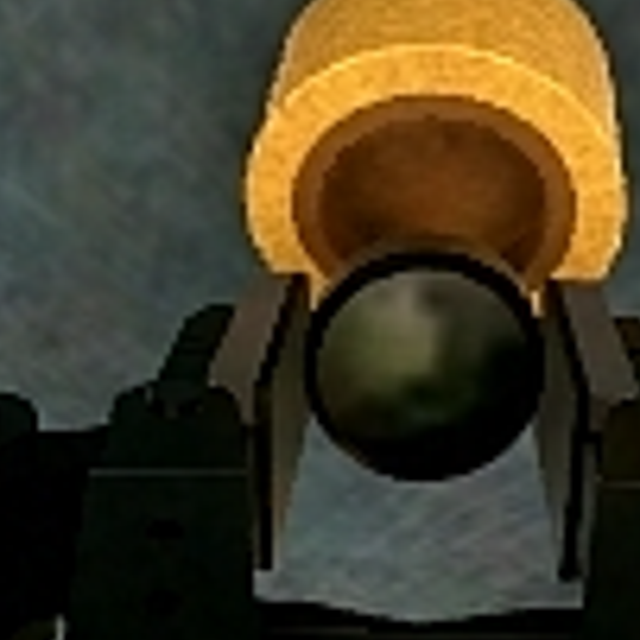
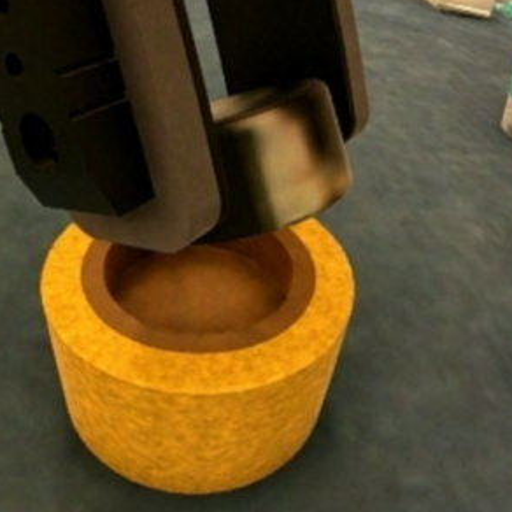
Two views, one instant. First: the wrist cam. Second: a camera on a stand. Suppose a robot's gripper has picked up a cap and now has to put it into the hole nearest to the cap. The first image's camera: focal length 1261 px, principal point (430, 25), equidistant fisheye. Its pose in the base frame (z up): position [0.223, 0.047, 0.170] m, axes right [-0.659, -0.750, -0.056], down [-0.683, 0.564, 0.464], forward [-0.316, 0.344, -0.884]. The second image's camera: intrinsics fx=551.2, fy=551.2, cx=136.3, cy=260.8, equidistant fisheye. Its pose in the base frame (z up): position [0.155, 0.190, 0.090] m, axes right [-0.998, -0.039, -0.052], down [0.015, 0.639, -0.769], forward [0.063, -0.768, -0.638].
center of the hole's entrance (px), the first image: (433, 214)
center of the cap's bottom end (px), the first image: (424, 340)
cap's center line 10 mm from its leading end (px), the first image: (422, 360)
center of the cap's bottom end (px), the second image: (248, 206)
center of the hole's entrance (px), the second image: (198, 263)
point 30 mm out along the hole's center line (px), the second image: (200, 93)
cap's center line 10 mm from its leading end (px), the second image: (226, 138)
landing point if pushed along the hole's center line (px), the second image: (241, 288)
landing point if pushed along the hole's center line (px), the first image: (431, 266)
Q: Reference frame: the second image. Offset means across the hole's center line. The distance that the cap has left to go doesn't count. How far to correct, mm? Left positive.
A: 7 mm
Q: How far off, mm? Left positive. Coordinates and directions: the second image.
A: -7 mm
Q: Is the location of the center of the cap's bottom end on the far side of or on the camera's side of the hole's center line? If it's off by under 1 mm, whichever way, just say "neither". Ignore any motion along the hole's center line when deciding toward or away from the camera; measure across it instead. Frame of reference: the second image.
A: camera's side
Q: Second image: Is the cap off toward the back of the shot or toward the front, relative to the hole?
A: Toward the front
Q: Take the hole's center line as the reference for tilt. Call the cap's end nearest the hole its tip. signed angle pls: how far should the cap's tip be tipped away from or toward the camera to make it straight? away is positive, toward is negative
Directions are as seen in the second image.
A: +18°
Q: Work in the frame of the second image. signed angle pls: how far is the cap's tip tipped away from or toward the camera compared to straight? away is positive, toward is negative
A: -18°
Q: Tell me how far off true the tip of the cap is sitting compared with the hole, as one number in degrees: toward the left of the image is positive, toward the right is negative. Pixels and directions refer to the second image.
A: -21°
